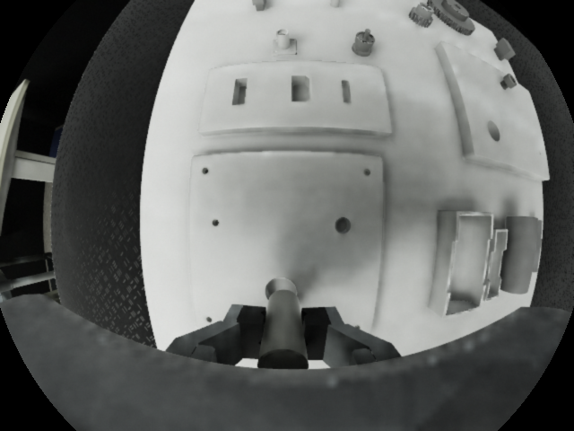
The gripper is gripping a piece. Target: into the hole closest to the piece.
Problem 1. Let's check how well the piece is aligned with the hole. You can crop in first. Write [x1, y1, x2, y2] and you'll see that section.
[200, 240, 360, 400]
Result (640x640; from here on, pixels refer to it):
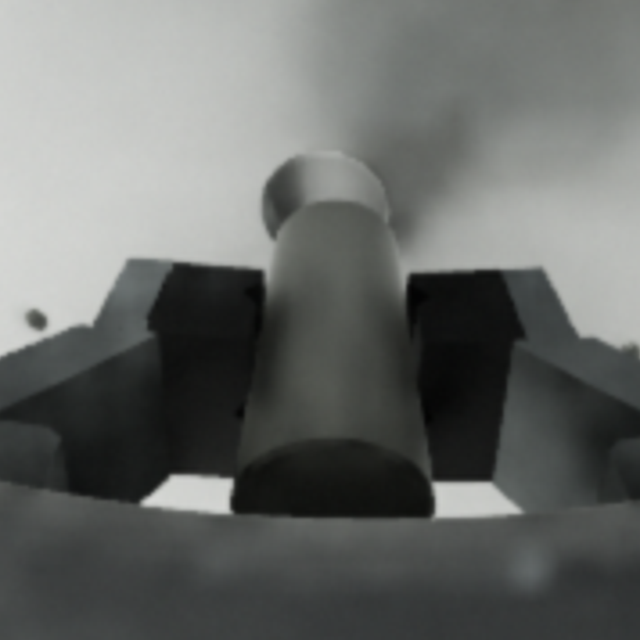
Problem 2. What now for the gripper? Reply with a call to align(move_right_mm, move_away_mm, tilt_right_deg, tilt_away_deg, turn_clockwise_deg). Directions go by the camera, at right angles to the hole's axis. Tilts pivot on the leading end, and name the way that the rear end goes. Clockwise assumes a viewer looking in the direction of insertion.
align(-2.7, -3.0, -5, -1, 0)
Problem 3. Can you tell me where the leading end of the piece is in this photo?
(335, 253)
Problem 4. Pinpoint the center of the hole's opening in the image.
(324, 210)
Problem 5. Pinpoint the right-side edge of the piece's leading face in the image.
(396, 264)
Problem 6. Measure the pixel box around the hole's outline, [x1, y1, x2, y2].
[261, 151, 388, 266]
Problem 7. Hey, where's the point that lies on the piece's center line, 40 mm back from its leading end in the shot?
(333, 447)
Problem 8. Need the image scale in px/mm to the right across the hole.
7.3
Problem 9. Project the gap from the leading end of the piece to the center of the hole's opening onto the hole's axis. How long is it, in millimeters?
6.6 mm
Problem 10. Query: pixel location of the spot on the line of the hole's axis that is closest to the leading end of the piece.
(319, 229)
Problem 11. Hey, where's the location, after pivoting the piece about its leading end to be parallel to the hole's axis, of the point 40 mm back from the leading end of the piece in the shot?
(298, 433)
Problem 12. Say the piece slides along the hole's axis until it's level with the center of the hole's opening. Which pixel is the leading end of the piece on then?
(339, 234)
